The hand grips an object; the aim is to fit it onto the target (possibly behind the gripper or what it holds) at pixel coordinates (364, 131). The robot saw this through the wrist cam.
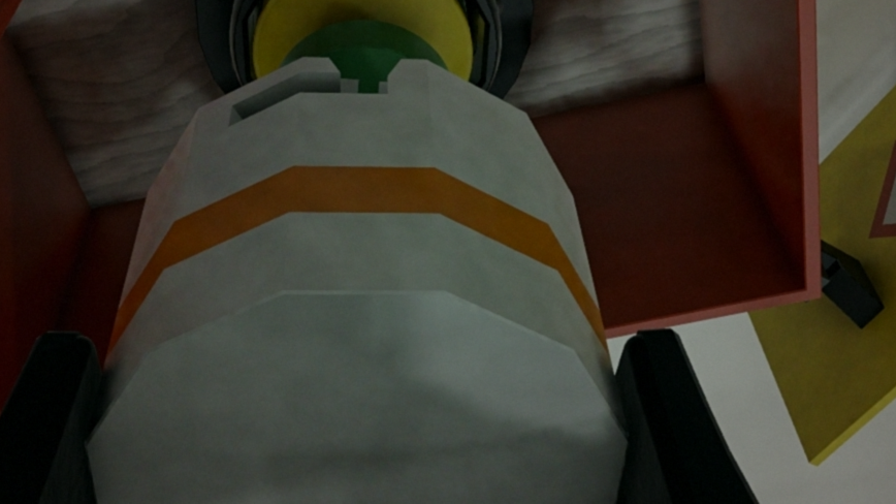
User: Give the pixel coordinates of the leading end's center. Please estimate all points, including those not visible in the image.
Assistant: [363, 237]
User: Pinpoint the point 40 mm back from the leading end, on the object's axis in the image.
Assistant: [361, 438]
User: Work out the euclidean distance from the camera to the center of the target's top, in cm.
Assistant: 20.6 cm
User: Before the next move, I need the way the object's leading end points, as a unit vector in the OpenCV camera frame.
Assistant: [-0.06, -0.60, 0.80]
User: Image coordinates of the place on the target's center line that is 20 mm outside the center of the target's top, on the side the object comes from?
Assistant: [365, 197]
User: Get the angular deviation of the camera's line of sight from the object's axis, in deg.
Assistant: 38.3°
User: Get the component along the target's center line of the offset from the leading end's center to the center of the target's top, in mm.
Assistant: 32.5 mm
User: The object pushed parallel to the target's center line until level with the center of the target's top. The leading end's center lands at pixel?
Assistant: [362, 123]
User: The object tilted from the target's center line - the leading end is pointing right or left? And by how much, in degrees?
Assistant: right, 0.5°
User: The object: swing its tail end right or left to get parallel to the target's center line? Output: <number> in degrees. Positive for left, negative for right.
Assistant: -0.5
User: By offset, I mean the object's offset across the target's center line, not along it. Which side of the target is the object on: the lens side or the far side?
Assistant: the lens side
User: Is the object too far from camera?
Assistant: No
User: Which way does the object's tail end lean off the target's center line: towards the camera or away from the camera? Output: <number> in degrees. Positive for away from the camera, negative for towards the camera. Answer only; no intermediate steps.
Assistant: +1.0
